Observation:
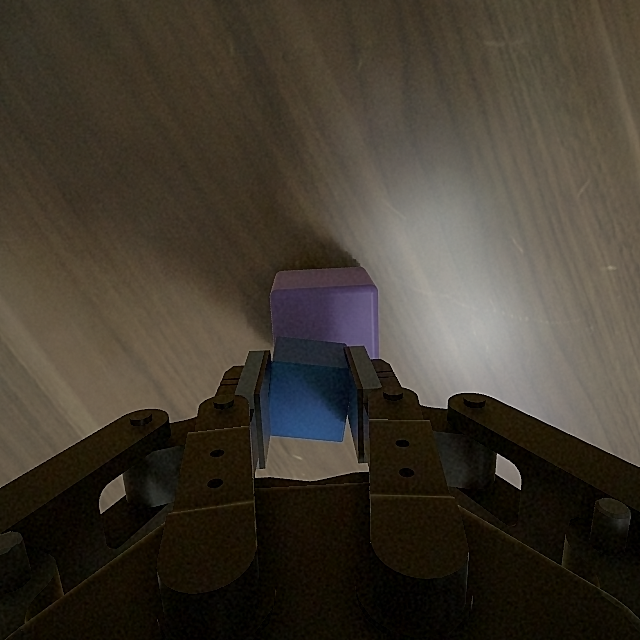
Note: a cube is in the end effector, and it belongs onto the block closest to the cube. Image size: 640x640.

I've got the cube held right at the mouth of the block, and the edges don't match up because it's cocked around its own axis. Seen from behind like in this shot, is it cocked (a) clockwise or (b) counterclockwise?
a

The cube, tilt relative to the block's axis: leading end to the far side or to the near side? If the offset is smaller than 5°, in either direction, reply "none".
none

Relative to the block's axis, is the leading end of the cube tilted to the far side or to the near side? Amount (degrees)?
far side, 1°

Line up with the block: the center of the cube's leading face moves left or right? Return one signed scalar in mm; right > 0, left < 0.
7.8

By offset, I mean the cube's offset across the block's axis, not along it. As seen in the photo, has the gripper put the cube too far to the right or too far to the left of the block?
It has put it too far to the left.

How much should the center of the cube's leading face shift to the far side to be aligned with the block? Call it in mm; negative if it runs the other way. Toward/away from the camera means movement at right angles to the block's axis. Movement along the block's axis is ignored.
-5.3
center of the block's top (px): (326, 340)
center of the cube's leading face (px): (307, 372)
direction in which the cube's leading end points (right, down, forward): [-0.04, -0.28, 0.96]
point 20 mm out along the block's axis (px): (328, 359)
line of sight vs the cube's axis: 23°
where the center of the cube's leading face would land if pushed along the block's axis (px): (307, 354)
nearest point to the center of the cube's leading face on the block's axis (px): (328, 356)
